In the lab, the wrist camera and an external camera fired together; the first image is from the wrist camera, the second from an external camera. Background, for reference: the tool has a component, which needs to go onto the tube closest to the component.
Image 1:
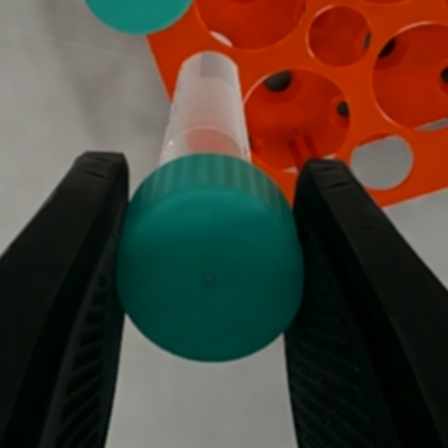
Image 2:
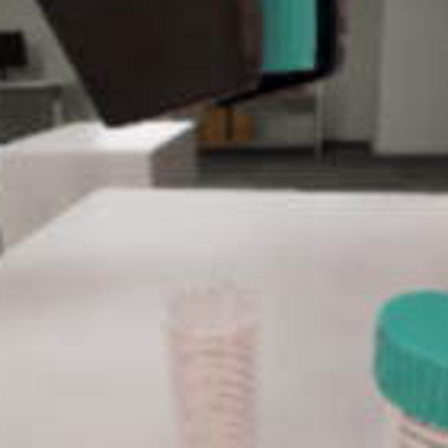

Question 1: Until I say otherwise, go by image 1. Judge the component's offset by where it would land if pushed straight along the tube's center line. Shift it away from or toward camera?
Away
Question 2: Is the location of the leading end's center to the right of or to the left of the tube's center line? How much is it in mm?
0.7 mm right
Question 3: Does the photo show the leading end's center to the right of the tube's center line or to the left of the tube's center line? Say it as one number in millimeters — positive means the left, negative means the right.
-0.7
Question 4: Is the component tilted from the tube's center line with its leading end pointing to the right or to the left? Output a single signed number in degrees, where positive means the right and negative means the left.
0
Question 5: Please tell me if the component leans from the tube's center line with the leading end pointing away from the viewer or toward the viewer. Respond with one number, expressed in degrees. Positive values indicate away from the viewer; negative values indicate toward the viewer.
0
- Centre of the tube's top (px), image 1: [205, 166]
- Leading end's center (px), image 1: [209, 234]
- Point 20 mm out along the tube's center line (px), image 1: [204, 214]
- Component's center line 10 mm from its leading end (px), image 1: [208, 276]
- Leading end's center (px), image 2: [234, 71]
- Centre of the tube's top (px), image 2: [211, 307]
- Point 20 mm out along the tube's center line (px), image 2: [207, 191]
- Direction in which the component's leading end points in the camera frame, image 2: [0.03, 0.96, 0.27]
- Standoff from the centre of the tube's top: 38.1 mm
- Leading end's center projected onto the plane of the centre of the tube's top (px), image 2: [239, 317]
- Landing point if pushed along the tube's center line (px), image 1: [209, 136]
